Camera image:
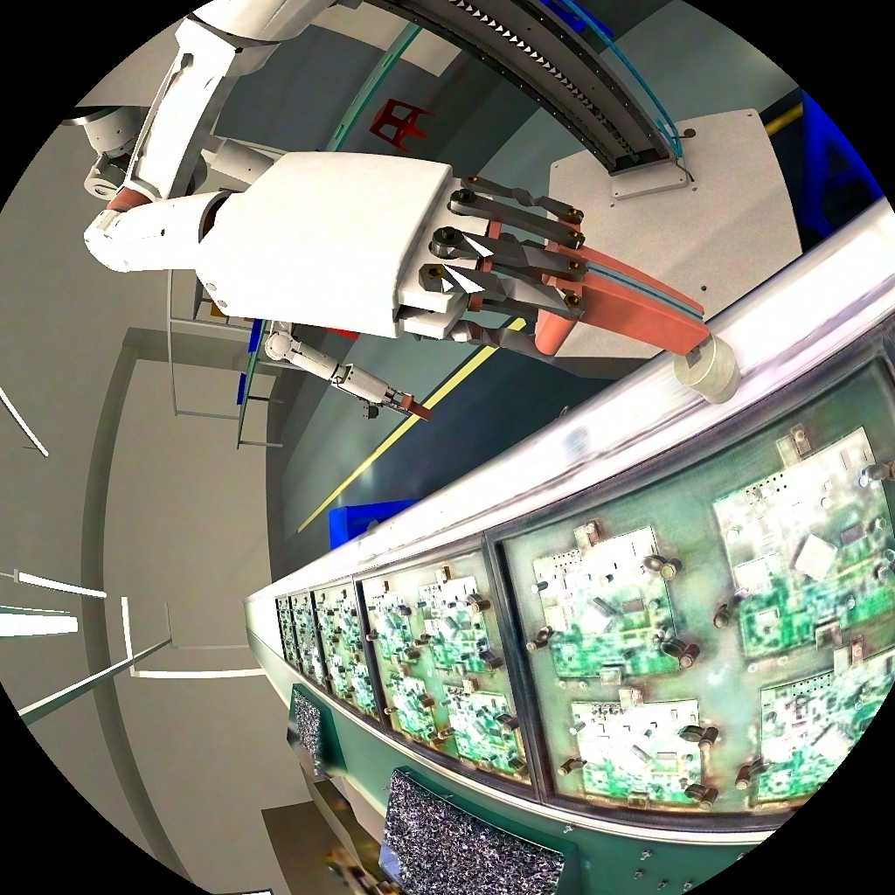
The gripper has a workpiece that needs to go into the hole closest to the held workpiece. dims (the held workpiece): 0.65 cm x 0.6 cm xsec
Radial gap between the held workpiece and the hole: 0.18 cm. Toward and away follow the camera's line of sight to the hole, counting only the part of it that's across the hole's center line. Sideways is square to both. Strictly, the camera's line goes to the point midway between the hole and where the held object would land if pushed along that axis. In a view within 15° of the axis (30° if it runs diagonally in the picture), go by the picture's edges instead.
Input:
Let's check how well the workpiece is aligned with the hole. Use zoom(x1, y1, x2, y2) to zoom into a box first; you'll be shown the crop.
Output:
zoom(660, 300, 760, 400)
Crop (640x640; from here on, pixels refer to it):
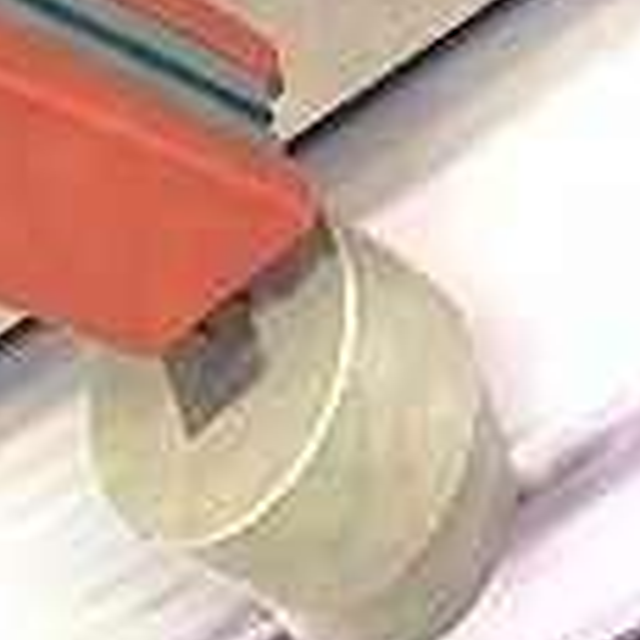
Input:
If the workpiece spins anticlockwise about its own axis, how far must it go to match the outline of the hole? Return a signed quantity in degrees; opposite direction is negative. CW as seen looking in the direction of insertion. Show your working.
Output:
Across its leading end, its midline runs from (202,310) to (243,268)
Matched to the hole, that would run from (202,311) to (243,267)
So it's rolled about 1° clockwise
Answer: +1
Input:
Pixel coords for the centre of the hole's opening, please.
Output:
(212,357)
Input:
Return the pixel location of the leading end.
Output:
(223,289)
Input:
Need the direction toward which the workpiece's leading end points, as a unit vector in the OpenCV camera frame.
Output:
[0.97, 0.25, 0.06]
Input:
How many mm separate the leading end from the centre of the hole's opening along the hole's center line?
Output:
1.1 mm
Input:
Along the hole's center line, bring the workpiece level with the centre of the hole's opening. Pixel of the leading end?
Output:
(232,295)
